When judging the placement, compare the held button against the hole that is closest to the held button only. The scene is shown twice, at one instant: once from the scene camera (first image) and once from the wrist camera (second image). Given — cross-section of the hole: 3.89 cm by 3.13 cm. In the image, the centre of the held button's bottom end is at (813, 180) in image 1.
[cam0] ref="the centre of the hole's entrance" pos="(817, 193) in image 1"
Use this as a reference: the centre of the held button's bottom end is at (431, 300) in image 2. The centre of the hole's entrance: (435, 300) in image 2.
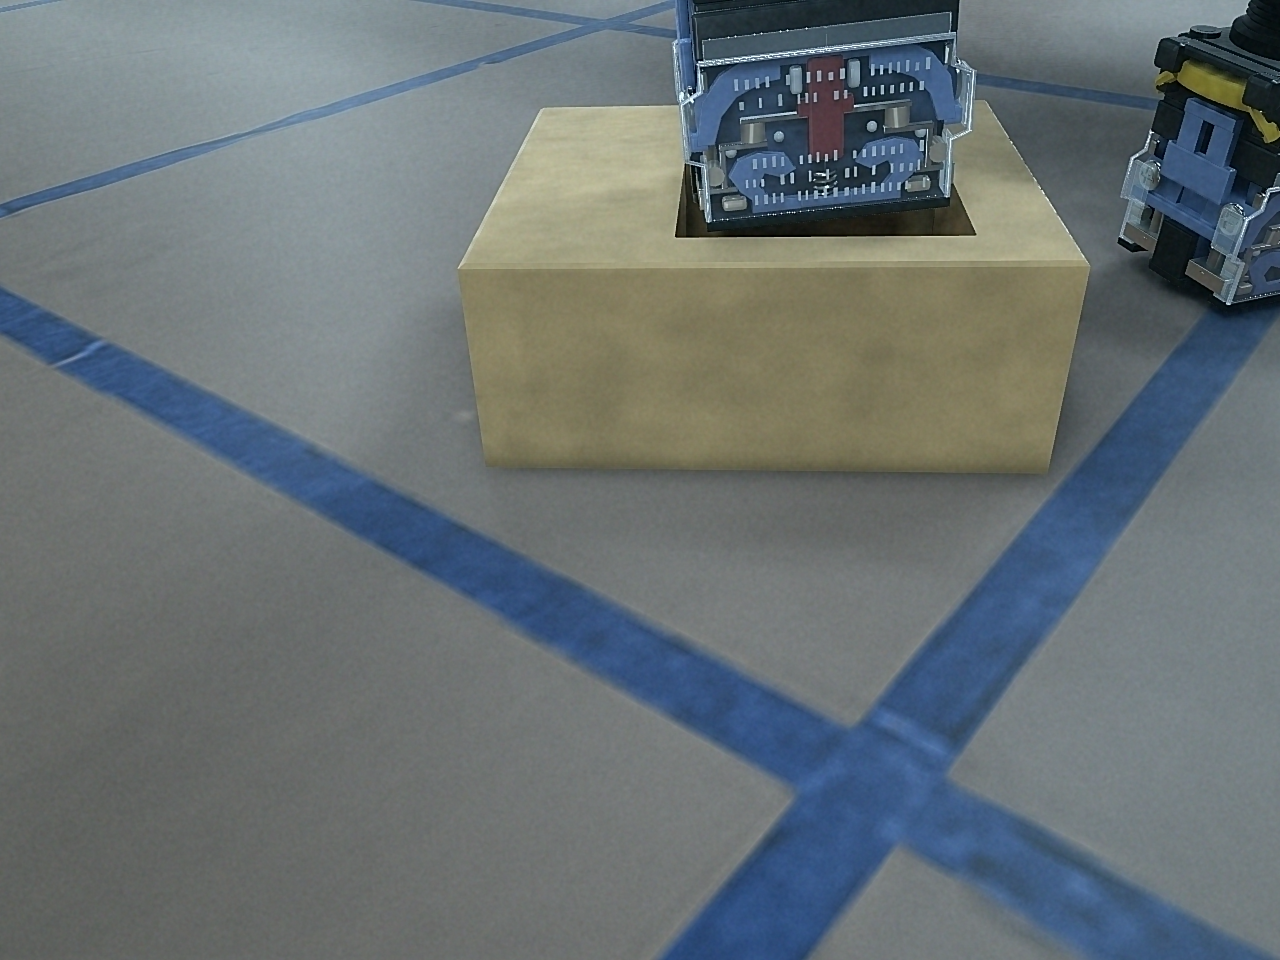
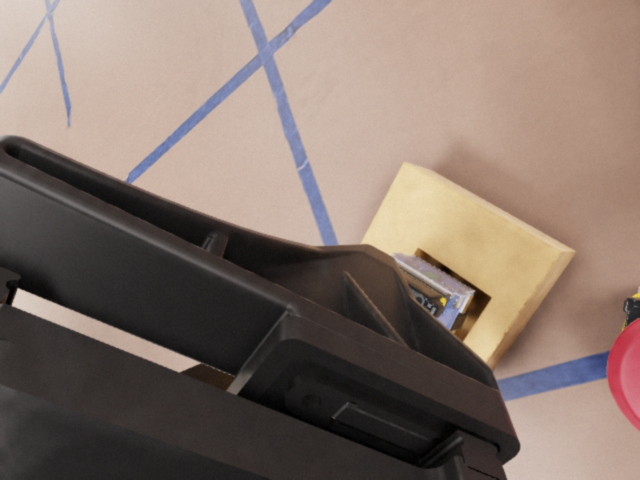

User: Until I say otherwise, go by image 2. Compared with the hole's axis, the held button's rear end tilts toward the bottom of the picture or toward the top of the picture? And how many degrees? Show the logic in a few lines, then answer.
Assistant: Leading end at (431, 300)
10 mm back along its center line: (420, 301)
If it were straight, that would be at (421, 302)
The difference has a component of 0.6 px toward the top of the picture
At about 2.4 px/mm, that's 0.6 / 2.4 = 0.2 mm
Its rear end leans asin(0.2 / 10) = 1° that way, so its leading end points toward the bottom of the picture
So: Up, 1°

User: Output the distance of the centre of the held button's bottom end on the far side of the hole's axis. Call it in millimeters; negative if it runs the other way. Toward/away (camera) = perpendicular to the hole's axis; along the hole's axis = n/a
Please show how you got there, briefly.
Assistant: Image 2: leading end at (431, 300), hole at (435, 300)
Image 1: leading end at (813, 180), hole at (817, 193)
Let g be the gap along the axis, d the offset away from image 2's camera, and s the offset downward in image 2
s ≈ -0.5 mm
In image 2 it looks 1.3 mm out along the axis: 0.41 g + 0.91 d = 1.3
In image 1 it looks 1.8 mm out along the axis: 0.94 g - 0.26 d - 0.22 s = 1.8
Solving: g = 2.0 mm, d = 0.6 mm
So: +0.6

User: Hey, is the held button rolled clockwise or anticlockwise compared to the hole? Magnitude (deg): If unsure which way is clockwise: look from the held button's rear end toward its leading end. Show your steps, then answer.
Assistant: Across its leading end, its midline runs from (418, 327) to (445, 272)
Matched to the hole, that would run from (416, 325) to (447, 273)
So it's rolled about 5° anticlockwise
So: Anticlockwise, 5°

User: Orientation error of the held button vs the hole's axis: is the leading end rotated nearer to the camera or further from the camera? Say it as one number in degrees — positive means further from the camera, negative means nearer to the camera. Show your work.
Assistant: If it were straight, the held button would be seen about 25° from end-on
It's seen about 29° from end-on
Its rear end leans 29 - 25 = 4° further from the camera, so its leading end points nearer to the camera
So: -4
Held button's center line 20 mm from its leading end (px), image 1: (810, 32)
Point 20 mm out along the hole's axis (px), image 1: (825, 46)
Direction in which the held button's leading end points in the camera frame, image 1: [0.11, 0.80, 0.59]
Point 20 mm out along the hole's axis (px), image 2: (414, 304)
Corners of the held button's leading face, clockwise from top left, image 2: (414, 253), (479, 292), (450, 349), (390, 307)
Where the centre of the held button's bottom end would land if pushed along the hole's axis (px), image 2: (433, 299)
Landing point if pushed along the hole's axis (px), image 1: (812, 194)

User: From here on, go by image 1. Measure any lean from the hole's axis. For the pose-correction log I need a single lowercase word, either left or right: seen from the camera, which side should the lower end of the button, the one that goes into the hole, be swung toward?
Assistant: left

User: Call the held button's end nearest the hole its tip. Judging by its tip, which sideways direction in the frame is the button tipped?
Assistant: Right

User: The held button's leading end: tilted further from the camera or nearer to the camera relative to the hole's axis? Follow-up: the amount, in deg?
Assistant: Further, 2°

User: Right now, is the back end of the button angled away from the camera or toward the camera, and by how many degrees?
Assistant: Toward the camera, 2 degrees
